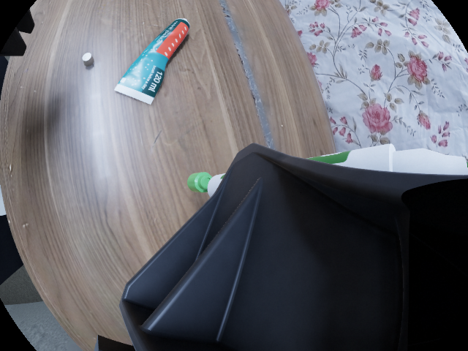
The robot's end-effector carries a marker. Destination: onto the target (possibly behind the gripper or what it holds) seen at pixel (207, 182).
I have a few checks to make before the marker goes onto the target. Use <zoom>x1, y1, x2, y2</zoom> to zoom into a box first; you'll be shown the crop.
<zoom>160, 140, 260, 240</zoom>
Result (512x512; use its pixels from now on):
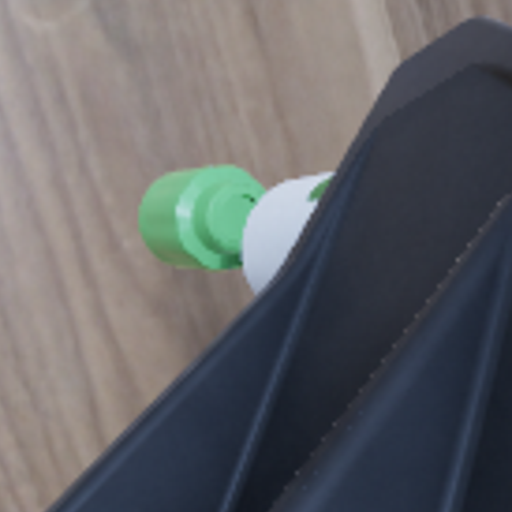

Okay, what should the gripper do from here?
Move the marker 4.4 mm toward the top of the picture and 3.8 mm further from the camera. Then push it straight on.

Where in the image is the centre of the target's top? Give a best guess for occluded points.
(240, 217)

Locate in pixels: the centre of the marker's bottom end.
(305, 250)

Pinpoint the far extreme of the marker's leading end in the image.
(367, 249)

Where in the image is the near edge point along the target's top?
(207, 217)

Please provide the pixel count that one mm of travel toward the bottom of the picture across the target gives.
6.6

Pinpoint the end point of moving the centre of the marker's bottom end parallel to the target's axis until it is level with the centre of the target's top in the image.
(217, 246)

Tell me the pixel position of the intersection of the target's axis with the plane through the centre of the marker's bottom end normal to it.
(333, 214)
